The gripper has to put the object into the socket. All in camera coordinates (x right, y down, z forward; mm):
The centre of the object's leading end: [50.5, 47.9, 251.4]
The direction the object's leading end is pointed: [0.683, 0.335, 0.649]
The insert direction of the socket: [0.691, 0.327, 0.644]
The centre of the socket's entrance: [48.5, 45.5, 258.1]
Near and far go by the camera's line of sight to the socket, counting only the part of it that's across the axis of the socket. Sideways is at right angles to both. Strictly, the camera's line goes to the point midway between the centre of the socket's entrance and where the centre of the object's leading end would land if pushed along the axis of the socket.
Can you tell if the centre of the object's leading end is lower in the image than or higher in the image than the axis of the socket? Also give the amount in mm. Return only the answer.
2.2 mm lower
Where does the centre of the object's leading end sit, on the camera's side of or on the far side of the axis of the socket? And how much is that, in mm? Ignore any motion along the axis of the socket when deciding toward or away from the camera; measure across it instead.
6.7 mm to the camera's side
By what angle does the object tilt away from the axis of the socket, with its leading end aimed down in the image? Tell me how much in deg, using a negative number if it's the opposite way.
0.6
